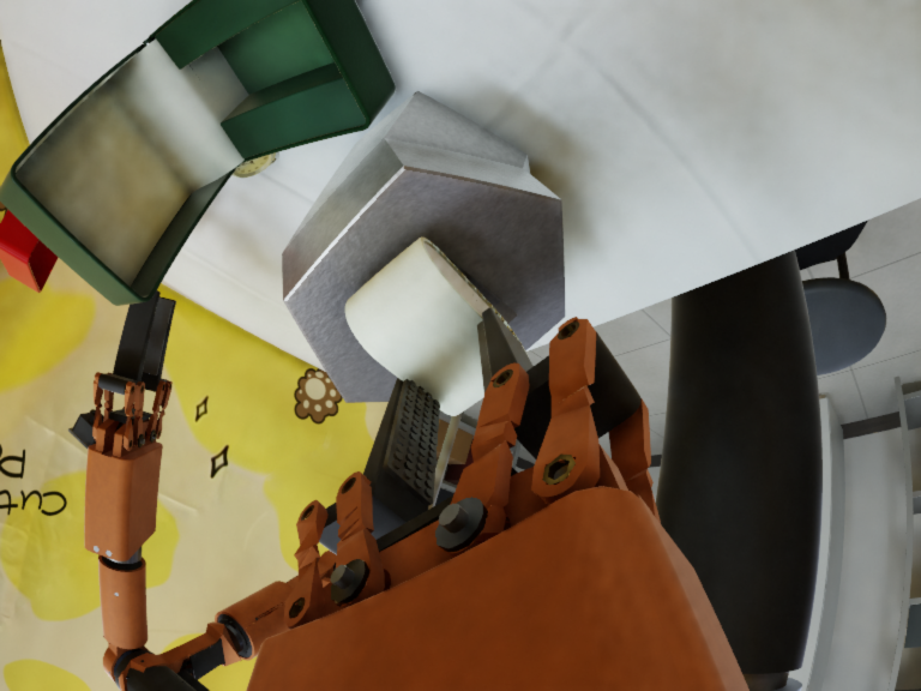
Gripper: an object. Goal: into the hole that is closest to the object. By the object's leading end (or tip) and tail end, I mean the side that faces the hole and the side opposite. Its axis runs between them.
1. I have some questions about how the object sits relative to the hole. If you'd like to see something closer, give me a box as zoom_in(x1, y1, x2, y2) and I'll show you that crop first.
zoom_in(180, 20, 550, 390)
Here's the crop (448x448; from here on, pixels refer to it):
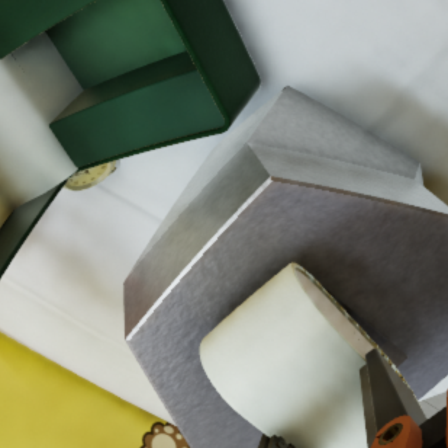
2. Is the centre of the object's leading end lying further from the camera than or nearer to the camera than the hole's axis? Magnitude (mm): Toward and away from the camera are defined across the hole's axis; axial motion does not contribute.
7.8 mm nearer
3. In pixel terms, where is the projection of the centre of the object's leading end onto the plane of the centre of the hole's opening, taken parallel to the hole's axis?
(304, 341)
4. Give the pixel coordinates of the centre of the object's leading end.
(308, 349)
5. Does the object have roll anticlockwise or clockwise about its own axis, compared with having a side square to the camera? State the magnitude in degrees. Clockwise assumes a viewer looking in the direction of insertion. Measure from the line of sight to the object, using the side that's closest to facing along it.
26 degrees anticlockwise
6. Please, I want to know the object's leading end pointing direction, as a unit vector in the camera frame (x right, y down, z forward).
[-0.20, -0.58, 0.79]
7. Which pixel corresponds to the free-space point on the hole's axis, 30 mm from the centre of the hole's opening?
(344, 399)
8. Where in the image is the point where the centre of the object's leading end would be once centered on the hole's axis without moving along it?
(323, 358)
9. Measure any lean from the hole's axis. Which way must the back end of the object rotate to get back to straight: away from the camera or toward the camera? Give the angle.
Away from the camera, 10°
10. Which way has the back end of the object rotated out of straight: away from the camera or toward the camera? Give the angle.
Toward the camera, 10°
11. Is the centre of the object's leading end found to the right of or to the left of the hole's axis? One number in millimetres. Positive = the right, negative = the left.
-3.7
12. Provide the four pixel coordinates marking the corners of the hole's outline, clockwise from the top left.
(292, 261), (409, 357), (340, 418), (213, 343)
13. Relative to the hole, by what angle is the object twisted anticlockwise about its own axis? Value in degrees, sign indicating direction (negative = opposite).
-5
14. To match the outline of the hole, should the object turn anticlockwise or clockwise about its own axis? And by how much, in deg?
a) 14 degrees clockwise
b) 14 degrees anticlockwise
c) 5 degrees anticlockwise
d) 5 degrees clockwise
c
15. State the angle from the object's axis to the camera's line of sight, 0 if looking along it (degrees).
32
